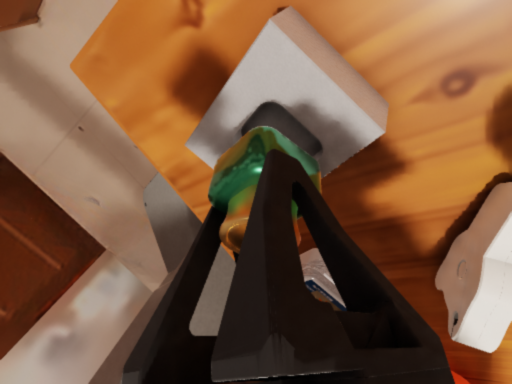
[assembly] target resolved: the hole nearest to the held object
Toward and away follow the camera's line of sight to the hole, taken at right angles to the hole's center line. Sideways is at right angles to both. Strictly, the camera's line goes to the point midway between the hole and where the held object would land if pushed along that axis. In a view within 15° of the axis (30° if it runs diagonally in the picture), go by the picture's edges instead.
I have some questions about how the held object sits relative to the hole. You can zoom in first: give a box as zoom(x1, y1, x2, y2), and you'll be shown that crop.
zoom(180, 70, 370, 260)
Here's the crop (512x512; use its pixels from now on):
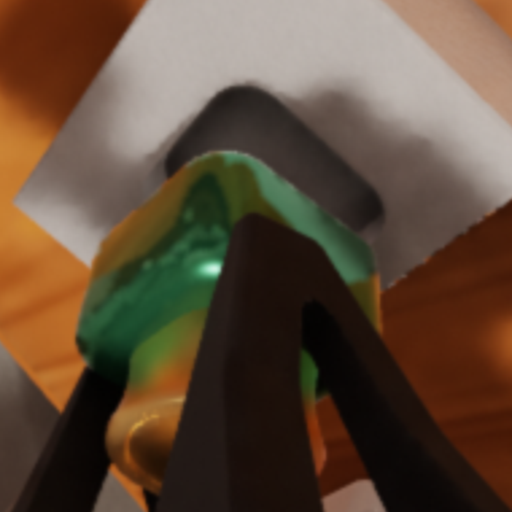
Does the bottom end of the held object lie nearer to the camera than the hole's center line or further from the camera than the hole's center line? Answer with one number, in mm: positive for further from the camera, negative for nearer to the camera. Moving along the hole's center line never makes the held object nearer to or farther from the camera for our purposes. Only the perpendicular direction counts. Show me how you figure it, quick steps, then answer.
Leading end at (234, 255), hole at (256, 207)
Gap along the axis ≈ 23.4 mm
Pushed straight in, it lands at (273, 191)
Its miss has a component of 23.1 px nearer to the camera
Scale that way ≈ 4.21 px/mm
Offset = 23.1 / 4.21 = 5.5 mm
=> -5.5
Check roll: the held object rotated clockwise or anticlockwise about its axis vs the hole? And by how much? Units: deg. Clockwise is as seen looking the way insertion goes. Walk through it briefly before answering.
Across its leading end, its midline runs from (145, 196) to (312, 308)
Matched to the hole, that would run from (138, 203) to (320, 302)
So it's rolled about 6° clockwise
=> 6° clockwise
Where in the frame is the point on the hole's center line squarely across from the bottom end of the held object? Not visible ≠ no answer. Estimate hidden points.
(216, 272)
